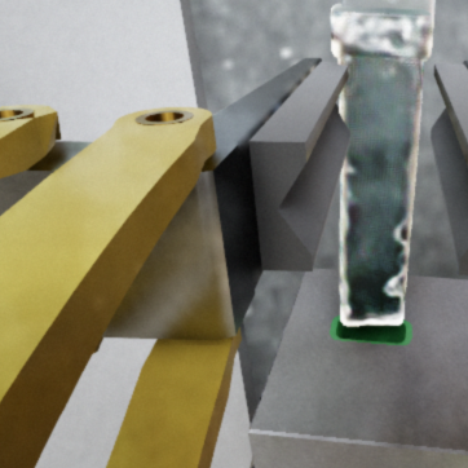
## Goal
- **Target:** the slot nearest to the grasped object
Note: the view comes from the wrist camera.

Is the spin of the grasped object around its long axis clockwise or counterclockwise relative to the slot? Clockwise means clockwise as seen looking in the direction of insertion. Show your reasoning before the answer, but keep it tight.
Across its leading end, its midline runs from [341, 321] to [402, 320]
Matched to the slot, that would run from [341, 317] to [402, 323]
So it's rolled about 8° counterclockwise
=> Counterclockwise

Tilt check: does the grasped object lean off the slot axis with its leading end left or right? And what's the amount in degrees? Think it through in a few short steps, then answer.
Leading end at [371, 320]
50 mm back along its center line: [376, 194]
If it were straight, that would be at [373, 195]
The difference has a component of 2.4 px right
At about 3.42 px/mm, that's 2.4 / 3.42 = 0.7 mm
Its tail end leans asin(0.7 / 50) = 1° that way, so its leading end points left
=> 1° left

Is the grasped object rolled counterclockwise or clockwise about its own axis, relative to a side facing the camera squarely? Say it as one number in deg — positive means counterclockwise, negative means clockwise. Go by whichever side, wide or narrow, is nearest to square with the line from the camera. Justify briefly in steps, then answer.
Across its leading end, its midline runs from [341, 321] to [402, 320]
Square to the camera, that would run from [341, 319] to [402, 321]
So it's rolled about 3° counterclockwise
=> 3

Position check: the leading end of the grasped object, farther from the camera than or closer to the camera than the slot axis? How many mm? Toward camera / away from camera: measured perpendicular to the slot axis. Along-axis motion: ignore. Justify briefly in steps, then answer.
Leading end at [371, 320], slot at [371, 329]
Gap along the axis ≈ 2.2 mm
Pushed straight in, it lands at [371, 325]
Its miss has a component of 4.4 px farther from the camera
Scale that way ≈ 2.17 px/mm
Offset = 4.4 / 2.17 = 2.0 mm
=> 2.0 mm farther

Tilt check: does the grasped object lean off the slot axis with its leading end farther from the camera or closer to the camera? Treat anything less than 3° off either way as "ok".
ok

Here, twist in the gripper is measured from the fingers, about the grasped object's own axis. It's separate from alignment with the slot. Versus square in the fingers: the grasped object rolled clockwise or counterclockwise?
Counterclockwise
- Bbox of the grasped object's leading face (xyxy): [341, 312, 403, 329]
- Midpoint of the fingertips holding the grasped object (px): [391, 102]
